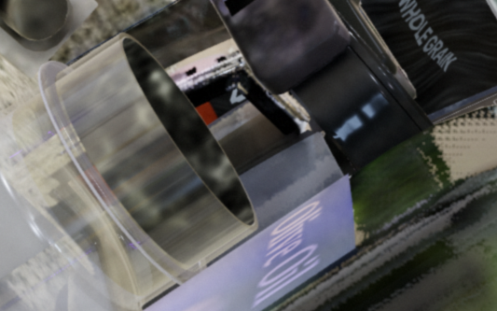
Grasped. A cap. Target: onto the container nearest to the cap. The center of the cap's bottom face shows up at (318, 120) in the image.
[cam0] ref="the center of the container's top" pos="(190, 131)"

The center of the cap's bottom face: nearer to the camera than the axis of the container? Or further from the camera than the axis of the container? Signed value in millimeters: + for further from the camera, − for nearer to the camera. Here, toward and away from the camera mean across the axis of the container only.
31.1
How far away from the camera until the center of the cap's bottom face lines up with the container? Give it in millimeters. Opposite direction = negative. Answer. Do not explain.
-31.1
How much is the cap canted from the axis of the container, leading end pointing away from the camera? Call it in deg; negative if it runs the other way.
-2
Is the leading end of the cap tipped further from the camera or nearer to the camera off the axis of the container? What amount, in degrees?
2 degrees nearer
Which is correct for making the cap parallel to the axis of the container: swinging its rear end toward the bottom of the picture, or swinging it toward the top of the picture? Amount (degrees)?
7 degrees down
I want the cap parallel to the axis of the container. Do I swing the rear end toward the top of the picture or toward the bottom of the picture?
down
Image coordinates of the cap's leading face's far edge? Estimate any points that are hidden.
(320, 117)
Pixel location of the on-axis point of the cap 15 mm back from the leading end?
(365, 79)
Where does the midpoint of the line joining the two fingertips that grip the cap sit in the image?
(368, 139)
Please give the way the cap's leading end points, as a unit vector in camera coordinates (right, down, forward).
[-0.76, 0.65, -0.05]
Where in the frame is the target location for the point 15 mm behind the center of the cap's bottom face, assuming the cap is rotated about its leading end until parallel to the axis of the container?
(370, 85)
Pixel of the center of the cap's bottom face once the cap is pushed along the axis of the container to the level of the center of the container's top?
(242, 171)
